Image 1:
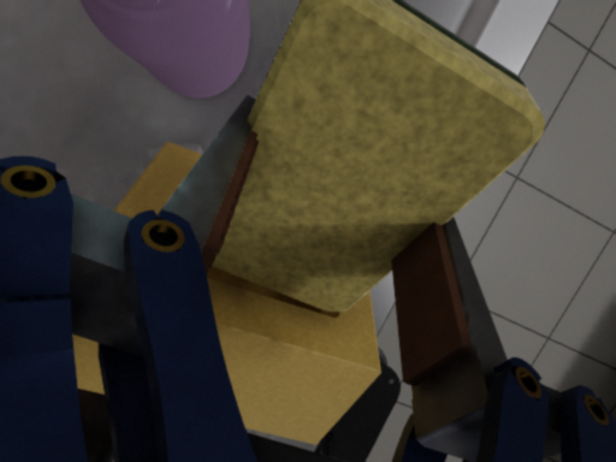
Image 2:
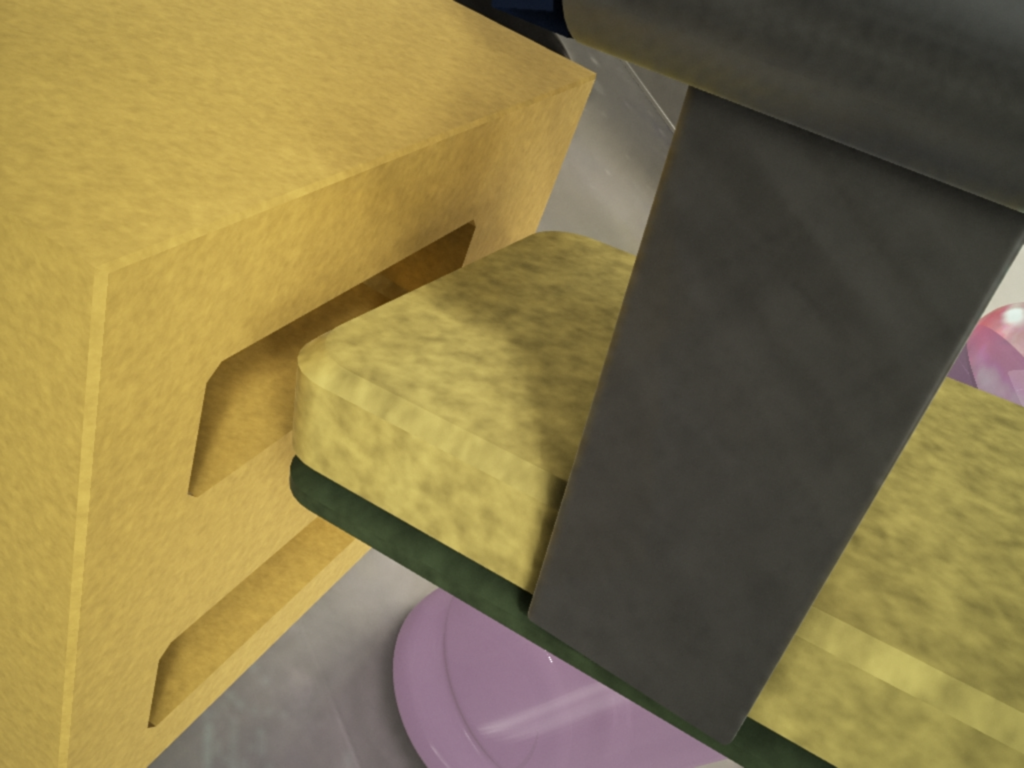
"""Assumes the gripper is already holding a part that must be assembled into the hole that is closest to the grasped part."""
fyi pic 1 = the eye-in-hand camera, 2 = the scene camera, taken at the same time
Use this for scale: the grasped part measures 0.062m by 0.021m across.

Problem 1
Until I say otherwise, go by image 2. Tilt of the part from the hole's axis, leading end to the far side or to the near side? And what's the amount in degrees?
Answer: Far side, 10°
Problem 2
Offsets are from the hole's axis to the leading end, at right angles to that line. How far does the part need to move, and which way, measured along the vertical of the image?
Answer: 6 mm toward the bottom
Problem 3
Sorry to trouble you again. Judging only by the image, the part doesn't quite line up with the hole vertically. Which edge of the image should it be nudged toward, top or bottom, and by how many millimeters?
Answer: Bottom, 6 mm
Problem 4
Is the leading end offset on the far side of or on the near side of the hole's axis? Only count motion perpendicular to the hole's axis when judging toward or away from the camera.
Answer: Near side
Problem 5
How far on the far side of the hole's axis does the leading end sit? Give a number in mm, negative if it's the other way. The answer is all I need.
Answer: -3
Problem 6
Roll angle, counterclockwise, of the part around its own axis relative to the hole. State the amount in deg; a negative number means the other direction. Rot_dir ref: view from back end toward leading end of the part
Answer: -1
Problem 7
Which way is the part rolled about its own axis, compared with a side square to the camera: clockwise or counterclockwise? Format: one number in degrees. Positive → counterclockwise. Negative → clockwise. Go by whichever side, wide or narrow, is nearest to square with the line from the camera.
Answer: 33
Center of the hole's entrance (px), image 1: (268, 276)
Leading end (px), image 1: (272, 269)
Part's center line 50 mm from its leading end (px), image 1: (338, 179)
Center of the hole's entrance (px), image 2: (353, 340)
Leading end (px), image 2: (427, 336)
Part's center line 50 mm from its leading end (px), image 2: (765, 495)
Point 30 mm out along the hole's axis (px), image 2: (528, 448)
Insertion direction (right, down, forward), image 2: [-0.84, -0.51, 0.21]
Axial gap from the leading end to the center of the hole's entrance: 10 mm
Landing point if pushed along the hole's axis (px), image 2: (369, 301)
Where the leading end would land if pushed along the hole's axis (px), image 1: (263, 286)
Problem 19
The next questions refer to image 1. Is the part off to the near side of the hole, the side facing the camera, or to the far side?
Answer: near
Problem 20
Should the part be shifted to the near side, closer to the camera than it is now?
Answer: No
